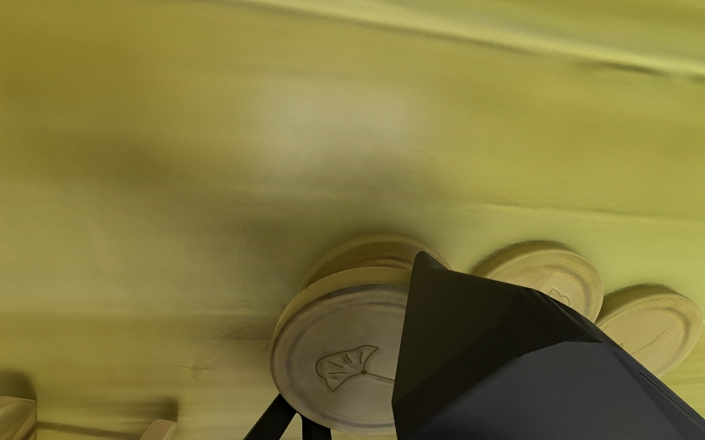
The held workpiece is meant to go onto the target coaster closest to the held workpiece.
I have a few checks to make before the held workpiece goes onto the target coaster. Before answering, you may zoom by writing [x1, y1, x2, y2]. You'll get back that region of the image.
[170, 90, 520, 440]
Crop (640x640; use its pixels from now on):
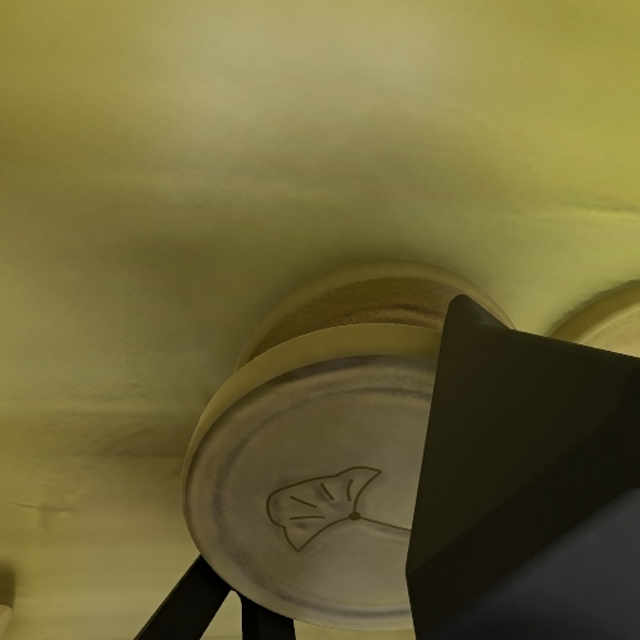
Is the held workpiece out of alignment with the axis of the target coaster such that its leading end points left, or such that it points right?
right
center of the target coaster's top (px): (384, 409)
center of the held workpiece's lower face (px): (372, 475)
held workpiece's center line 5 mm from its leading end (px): (374, 495)
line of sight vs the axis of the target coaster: 42 degrees
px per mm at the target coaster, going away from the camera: 3.0
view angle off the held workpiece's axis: 48 degrees
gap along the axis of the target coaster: 20.0 mm
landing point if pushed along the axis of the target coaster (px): (359, 411)
